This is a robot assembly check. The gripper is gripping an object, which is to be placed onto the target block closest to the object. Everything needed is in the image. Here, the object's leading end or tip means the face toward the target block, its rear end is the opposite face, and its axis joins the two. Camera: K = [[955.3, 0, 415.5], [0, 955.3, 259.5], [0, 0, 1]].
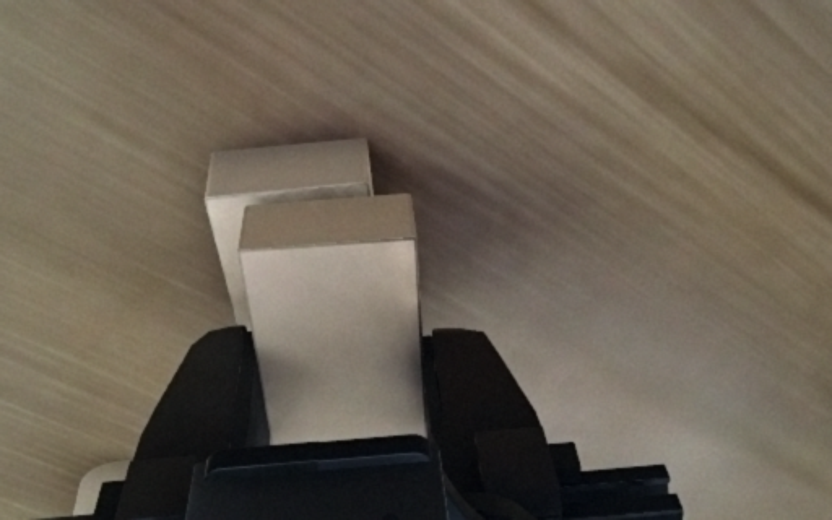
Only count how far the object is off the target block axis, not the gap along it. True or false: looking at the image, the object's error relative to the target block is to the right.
True
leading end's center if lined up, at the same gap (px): [308, 333]
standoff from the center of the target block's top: 0.006 m
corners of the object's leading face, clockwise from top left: [243, 204], [411, 191], [425, 438], [285, 450]
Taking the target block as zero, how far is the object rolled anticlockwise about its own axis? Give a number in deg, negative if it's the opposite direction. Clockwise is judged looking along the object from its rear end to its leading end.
-1.3
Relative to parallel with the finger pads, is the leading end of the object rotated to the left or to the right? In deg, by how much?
right, 0.2 degrees
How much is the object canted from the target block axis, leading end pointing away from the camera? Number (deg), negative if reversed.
8.1
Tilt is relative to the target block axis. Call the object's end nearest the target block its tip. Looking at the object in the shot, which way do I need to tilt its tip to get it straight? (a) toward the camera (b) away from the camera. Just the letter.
a
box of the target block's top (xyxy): [202, 181, 396, 413]
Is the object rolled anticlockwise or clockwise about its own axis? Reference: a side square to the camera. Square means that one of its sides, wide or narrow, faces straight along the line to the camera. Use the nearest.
anticlockwise
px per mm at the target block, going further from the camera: 3.6
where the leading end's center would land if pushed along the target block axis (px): [342, 308]
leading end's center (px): [342, 332]
